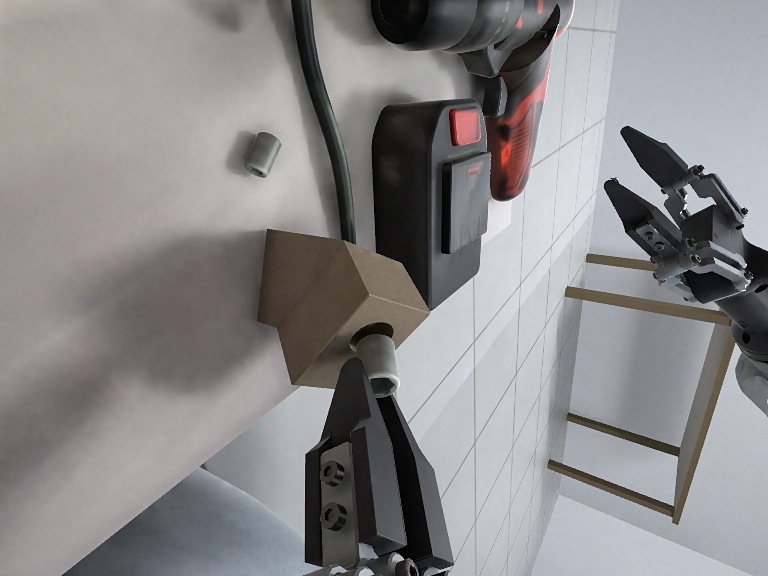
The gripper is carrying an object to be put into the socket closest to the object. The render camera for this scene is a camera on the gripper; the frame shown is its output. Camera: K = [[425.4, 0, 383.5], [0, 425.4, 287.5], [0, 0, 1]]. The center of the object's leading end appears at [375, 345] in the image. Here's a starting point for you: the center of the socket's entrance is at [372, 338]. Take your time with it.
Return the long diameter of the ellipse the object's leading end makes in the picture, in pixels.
38 px

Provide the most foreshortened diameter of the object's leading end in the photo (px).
25 px

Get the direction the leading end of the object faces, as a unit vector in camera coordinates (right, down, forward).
[-0.09, -0.67, 0.73]

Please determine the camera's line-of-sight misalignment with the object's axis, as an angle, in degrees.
50°

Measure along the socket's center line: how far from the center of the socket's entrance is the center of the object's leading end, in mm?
2.3 mm

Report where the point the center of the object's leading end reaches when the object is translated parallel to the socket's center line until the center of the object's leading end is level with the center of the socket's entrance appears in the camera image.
[373, 340]

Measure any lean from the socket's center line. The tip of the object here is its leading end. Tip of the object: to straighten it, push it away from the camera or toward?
Toward

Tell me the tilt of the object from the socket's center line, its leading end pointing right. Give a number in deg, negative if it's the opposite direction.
14

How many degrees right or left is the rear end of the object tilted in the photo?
14° left.

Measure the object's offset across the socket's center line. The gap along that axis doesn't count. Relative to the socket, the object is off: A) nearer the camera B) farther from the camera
B

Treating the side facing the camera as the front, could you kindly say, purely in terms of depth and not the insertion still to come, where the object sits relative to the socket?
Behind it
